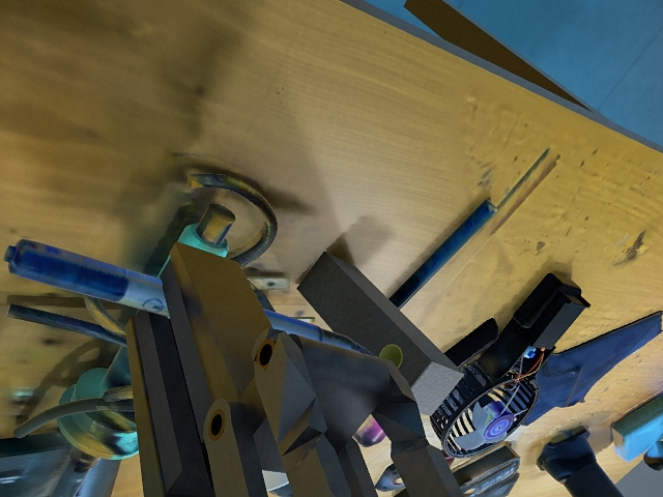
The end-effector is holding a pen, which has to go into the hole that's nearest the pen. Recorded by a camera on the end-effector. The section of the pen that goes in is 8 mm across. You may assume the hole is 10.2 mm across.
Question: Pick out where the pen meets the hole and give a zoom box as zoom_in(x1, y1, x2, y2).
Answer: zoom_in(360, 300, 470, 410)
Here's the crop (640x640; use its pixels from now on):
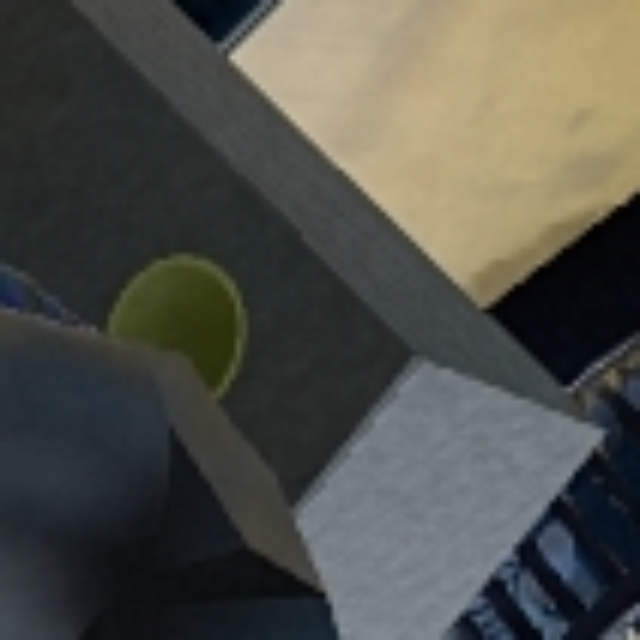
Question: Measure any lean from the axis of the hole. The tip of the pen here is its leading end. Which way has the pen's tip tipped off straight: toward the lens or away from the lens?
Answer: Toward the lens, by 11°.
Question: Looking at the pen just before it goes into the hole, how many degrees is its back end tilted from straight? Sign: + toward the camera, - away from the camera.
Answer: -11°
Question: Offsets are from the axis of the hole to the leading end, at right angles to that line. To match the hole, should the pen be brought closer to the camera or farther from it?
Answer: Farther
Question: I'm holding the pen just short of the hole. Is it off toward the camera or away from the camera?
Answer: It's off toward the camera.
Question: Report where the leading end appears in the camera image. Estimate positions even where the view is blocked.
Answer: (90, 337)
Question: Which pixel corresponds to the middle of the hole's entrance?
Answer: (174, 338)
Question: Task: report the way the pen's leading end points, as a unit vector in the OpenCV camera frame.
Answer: [0.77, 0.31, 0.56]
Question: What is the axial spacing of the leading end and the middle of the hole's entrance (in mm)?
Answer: 19.6 mm
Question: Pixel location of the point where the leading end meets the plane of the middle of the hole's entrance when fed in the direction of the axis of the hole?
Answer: (264, 399)
